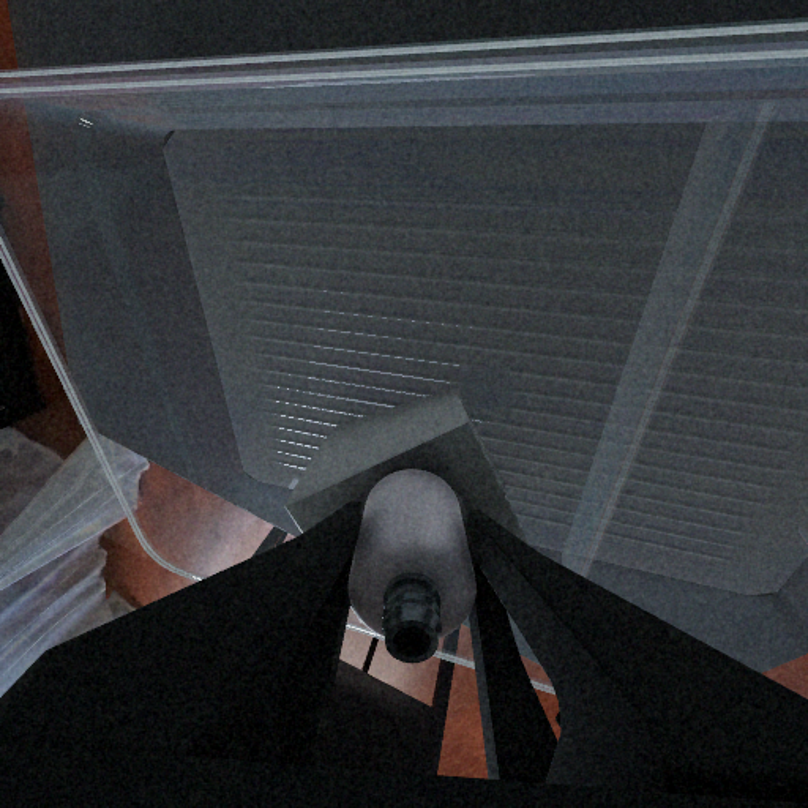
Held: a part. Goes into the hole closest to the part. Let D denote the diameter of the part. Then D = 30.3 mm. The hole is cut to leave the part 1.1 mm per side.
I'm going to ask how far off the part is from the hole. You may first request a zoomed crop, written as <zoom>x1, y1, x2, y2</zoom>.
<zoom>210, 370, 540, 700</zoom>
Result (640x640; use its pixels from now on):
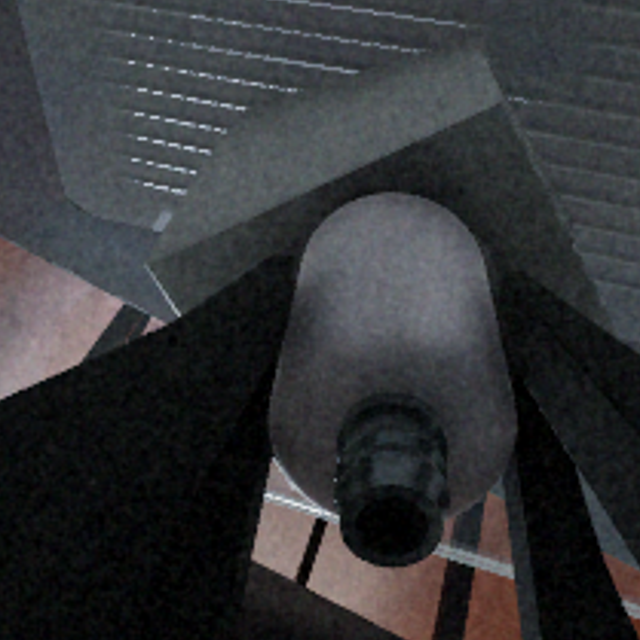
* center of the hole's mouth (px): (402, 290)
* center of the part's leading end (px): (392, 272)
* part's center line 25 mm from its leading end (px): (392, 368)
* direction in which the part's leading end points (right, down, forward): [0.02, -0.26, 0.96]
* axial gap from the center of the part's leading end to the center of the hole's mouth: 1.2 mm
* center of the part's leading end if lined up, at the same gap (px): (402, 295)
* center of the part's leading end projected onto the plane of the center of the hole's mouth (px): (392, 268)

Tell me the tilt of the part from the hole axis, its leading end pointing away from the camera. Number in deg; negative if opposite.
1

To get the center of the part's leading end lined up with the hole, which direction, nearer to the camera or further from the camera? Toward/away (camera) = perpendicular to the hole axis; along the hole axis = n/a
further

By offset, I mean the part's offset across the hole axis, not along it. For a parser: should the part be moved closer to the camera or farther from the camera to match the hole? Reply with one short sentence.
It should be moved farther from the camera.

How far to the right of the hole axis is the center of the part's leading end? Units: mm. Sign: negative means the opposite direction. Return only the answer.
-1.6

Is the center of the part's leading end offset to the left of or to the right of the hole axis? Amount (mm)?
1.6 mm left
